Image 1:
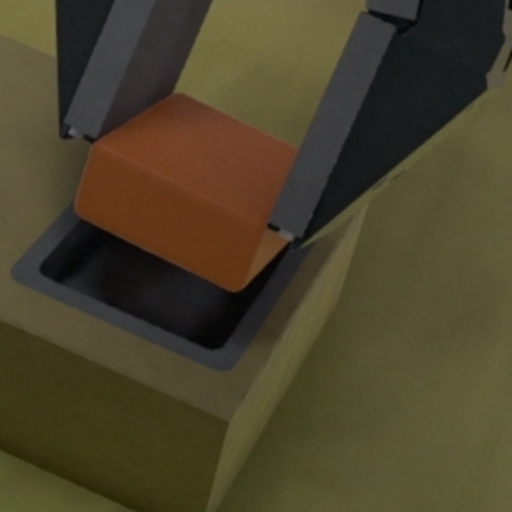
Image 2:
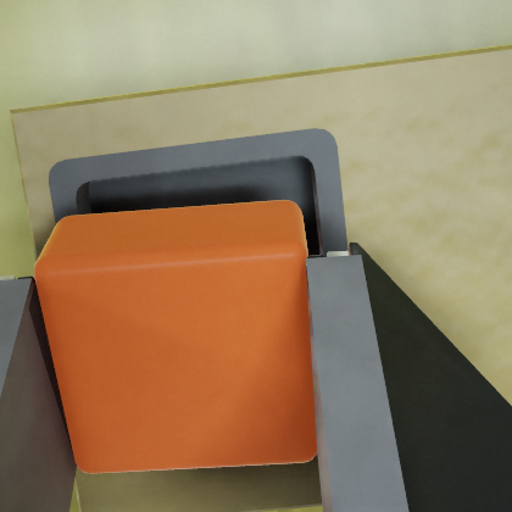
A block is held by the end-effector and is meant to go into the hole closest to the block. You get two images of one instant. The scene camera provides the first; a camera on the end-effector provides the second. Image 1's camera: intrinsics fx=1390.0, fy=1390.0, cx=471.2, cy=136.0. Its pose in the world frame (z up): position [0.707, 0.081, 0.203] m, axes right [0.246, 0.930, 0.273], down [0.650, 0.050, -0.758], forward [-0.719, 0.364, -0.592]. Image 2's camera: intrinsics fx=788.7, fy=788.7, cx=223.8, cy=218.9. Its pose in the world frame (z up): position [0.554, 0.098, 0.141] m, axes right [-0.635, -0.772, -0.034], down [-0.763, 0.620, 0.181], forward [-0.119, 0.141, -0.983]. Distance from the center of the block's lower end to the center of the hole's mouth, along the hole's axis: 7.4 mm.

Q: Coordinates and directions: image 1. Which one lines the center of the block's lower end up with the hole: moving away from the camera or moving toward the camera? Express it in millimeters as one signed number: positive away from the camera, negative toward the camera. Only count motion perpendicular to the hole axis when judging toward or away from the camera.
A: -0.3

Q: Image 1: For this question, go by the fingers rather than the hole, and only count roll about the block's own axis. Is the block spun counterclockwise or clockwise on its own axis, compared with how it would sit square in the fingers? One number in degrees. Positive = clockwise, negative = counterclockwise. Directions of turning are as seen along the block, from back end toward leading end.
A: 0

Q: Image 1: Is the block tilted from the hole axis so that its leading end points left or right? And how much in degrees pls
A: 6° left

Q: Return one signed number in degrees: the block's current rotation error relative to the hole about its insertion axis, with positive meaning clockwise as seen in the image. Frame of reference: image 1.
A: 2

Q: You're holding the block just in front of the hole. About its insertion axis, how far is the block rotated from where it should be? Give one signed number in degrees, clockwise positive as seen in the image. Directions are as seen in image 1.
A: +2°

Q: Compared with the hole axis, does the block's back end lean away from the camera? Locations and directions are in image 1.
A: Yes
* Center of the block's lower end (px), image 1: [192, 222]
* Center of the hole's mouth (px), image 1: [172, 252]
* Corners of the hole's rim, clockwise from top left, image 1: [132, 161], [298, 234], [218, 354], [33, 272]
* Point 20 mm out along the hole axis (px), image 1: [190, 165]
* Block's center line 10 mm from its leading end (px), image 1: [209, 173]
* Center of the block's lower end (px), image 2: [190, 308]
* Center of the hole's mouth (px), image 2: [207, 285]
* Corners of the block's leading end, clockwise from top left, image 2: [56, 212], [299, 194], [311, 396], [95, 408]
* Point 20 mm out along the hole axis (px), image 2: [198, 329]
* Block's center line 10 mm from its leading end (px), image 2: [184, 351]
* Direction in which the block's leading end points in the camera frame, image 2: [0.03, -0.42, 0.91]
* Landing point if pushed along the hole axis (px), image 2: [194, 293]
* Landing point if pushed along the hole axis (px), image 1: [186, 253]

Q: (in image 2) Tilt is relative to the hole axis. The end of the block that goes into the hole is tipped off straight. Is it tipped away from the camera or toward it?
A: toward

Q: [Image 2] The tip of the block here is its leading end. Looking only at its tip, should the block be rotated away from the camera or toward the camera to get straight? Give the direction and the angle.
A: Away from the camera, 14°

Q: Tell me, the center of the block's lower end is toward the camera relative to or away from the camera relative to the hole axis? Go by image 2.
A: Away

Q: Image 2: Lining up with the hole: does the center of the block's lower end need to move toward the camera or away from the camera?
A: Toward
